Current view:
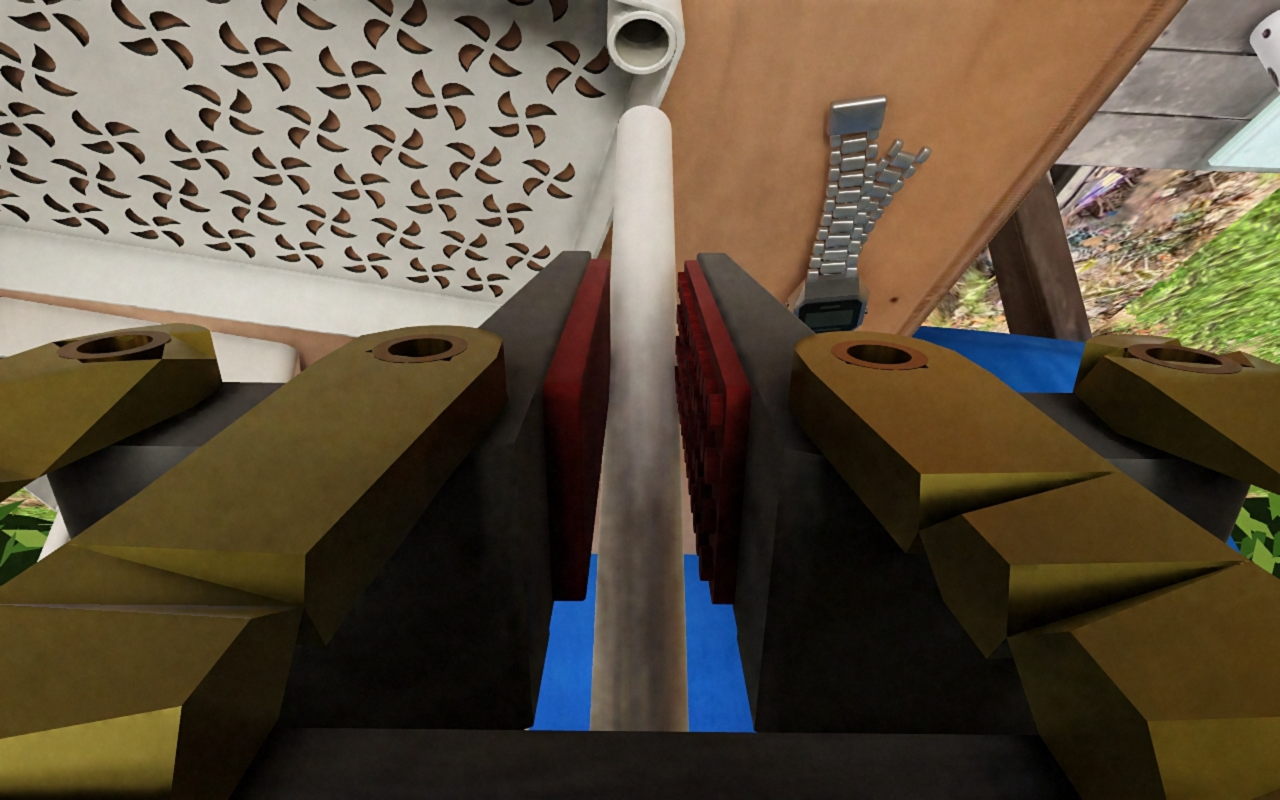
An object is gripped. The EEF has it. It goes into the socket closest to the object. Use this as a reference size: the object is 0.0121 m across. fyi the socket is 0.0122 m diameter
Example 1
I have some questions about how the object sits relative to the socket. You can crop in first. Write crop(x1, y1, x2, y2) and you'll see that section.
crop(450, 0, 860, 410)
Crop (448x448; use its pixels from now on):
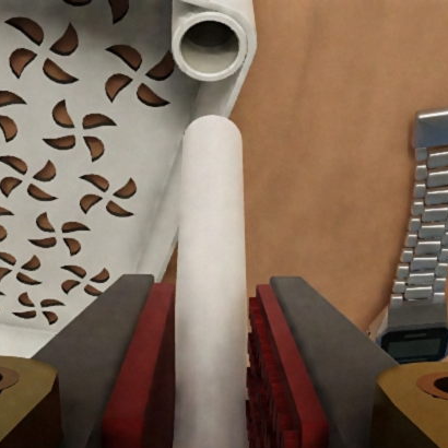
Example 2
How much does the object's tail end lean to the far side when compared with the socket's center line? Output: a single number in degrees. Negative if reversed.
-9
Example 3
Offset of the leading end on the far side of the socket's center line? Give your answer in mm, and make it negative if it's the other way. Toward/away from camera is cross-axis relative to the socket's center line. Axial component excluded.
5.8
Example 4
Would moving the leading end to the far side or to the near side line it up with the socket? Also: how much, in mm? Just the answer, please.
5.8 mm to the near side
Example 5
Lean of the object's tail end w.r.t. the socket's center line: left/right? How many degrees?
1 degree left
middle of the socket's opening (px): [209, 49]
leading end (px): [212, 141]
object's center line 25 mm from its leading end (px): [211, 221]
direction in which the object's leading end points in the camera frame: [0.01, -0.83, 0.56]
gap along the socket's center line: 20.4 mm
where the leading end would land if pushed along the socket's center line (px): [211, 73]
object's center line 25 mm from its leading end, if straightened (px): [214, 236]
